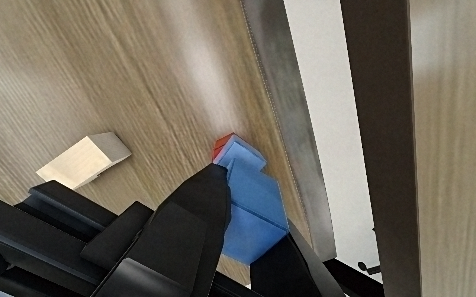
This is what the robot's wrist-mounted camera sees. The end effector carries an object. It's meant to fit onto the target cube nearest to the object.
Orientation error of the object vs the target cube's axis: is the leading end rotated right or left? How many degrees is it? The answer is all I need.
12° right
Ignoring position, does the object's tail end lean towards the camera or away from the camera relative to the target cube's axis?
away
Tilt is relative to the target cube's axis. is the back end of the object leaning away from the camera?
yes
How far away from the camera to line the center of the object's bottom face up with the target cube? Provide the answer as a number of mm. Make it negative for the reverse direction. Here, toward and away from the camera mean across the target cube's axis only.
-6
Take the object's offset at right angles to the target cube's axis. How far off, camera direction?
6 mm too far from the camera.
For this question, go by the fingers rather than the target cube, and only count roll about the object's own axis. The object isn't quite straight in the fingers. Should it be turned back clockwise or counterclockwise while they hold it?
It should be turned back clockwise, 8 degrees.
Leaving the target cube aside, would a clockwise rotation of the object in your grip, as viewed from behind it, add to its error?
No
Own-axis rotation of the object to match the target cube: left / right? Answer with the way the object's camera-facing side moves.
right
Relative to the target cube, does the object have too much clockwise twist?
No.
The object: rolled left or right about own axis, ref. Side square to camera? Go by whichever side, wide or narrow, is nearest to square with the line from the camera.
right
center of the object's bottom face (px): (243, 187)
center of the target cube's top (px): (238, 168)
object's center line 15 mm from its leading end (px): (240, 207)
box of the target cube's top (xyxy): [208, 139, 268, 195]
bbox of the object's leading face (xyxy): [210, 156, 279, 213]
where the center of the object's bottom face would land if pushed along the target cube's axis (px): (241, 176)
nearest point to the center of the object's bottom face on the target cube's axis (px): (240, 179)
